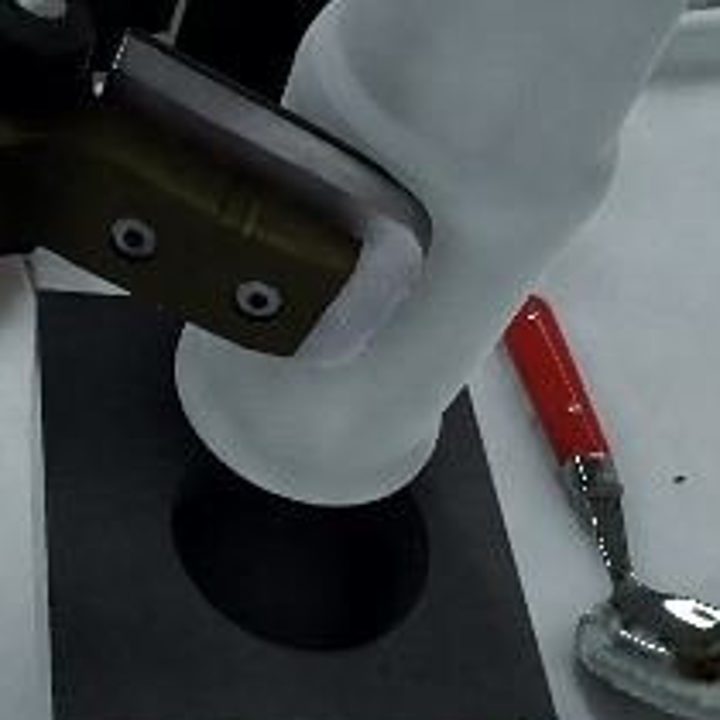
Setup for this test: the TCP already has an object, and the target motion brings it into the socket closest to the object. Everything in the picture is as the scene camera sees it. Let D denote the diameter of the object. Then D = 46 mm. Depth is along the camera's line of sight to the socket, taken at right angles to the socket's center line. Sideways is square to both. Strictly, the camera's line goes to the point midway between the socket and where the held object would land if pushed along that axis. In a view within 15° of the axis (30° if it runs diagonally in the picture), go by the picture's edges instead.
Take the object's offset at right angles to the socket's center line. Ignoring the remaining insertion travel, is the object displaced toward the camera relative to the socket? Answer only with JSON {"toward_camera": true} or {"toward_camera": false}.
{"toward_camera": false}
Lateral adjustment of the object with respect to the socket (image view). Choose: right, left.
Right
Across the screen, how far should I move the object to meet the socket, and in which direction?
11 mm to the right
